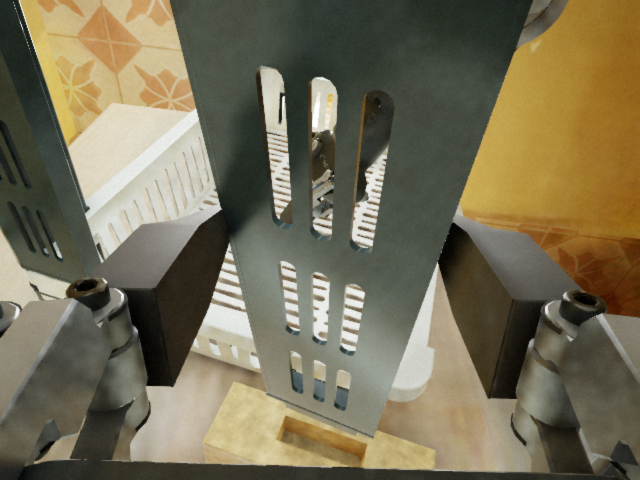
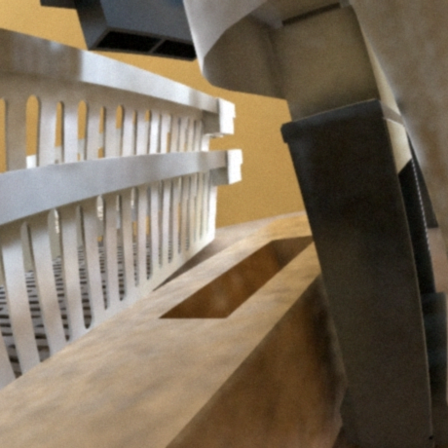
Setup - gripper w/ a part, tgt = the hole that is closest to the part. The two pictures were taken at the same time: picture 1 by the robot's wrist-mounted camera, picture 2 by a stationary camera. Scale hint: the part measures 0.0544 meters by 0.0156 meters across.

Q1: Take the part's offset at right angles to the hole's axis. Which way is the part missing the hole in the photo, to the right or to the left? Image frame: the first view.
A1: It's missing it to the left.

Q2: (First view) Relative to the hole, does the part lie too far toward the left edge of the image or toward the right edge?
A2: It lies too far toward the left edge.

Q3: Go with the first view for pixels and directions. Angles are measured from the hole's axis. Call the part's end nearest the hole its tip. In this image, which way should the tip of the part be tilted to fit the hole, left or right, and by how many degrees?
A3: Left, 3 degrees

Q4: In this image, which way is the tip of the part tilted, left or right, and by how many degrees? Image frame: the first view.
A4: Right, 3 degrees

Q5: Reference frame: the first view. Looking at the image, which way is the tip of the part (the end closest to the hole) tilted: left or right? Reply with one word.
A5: right

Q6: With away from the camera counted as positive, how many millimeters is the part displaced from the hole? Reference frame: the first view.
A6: -14.2 mm

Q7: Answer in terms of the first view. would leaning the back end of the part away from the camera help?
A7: yes

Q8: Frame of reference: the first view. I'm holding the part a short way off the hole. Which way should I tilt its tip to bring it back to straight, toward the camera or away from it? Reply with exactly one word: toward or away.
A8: toward

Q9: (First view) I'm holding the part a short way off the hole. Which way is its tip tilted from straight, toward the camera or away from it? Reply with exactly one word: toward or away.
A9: away

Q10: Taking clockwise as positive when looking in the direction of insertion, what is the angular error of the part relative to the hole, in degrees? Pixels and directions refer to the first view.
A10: 4°
